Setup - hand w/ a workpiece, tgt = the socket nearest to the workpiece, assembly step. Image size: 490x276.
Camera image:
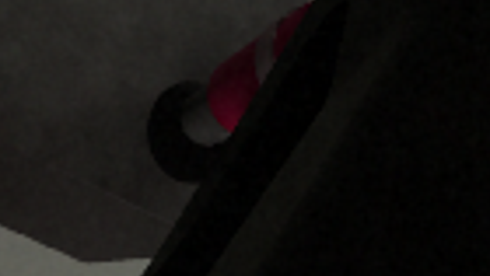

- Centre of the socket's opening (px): [192, 131]
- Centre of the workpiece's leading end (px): [205, 118]
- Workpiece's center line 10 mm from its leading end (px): [234, 101]
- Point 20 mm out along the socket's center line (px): [277, 110]
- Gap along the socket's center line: 2 mm
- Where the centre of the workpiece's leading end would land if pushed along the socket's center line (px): [196, 120]
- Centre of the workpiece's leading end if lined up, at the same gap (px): [201, 129]
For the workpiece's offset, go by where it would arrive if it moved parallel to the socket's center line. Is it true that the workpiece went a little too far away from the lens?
Yes
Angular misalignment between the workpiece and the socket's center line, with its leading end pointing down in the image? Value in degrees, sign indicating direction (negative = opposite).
6
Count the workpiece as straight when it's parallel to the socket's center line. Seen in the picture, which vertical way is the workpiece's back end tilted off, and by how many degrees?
Up, 6°
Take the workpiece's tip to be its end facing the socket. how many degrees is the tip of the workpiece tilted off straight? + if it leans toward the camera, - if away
-8°
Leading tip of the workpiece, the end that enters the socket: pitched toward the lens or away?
Away
